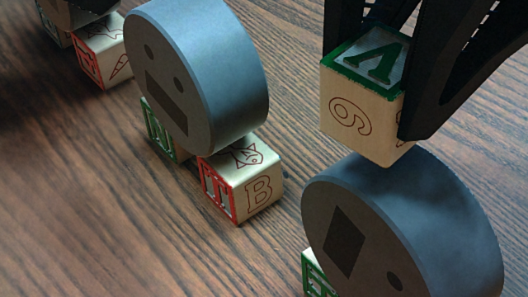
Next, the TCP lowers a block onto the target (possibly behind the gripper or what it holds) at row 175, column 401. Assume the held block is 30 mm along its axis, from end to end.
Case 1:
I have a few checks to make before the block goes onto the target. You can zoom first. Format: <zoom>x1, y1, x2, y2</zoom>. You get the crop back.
<zoom>210, 17, 490, 297</zoom>
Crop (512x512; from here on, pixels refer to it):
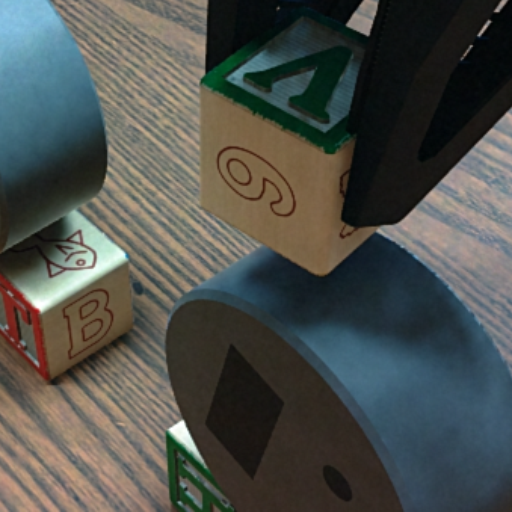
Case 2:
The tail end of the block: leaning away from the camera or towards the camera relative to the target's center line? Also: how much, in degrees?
Away, 1 degree
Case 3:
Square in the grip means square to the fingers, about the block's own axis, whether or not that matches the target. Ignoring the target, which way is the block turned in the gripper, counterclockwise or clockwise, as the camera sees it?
It's turned counterclockwise in the gripper.
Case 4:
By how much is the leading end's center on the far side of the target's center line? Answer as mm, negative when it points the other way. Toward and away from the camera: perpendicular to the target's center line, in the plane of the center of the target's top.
10.2
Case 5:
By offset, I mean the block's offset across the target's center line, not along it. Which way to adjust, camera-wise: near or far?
Near.
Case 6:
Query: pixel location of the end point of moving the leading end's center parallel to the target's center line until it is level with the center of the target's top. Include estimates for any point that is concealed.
(305, 247)
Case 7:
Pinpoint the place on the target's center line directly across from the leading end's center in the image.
(353, 242)
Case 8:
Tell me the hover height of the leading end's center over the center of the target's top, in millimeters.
12.6 mm
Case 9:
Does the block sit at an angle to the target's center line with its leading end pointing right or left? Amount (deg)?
Left, 1 degree
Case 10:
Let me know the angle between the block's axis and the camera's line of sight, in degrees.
47 degrees
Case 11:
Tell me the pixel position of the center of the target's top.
(350, 290)
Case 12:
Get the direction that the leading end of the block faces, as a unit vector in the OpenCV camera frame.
[0.05, 0.71, 0.70]
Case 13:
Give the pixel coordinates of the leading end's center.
(307, 200)
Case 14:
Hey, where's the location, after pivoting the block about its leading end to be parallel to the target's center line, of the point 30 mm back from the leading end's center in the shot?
(312, 74)
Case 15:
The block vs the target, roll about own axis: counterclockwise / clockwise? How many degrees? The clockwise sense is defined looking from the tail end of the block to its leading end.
Counterclockwise, 9 degrees
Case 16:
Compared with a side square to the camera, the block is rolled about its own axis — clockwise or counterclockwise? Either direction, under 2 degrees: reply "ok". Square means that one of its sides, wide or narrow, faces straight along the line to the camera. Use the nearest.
Clockwise
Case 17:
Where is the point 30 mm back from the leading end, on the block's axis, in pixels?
(315, 73)
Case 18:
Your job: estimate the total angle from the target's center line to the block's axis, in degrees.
2 degrees
